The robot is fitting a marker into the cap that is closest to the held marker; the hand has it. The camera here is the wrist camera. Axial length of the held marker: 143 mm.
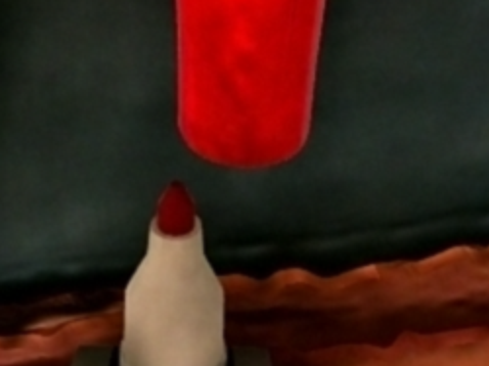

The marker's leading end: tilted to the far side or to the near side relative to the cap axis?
far side

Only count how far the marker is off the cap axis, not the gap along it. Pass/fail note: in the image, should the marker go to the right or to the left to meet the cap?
To the right

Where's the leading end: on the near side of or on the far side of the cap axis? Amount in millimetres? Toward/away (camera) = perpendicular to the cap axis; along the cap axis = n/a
far side, 2.4 mm

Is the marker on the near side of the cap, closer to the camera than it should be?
No

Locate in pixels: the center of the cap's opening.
(244, 127)

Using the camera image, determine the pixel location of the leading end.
(176, 184)

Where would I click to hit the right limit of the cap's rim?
(301, 129)

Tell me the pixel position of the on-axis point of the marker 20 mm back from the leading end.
(174, 312)

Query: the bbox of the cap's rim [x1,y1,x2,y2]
[187, 93, 301, 163]

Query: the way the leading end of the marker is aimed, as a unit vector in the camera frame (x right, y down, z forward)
[0.03, -0.90, -0.44]

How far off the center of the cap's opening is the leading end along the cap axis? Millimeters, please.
11.0 mm

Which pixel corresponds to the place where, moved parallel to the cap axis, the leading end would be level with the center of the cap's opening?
(177, 112)
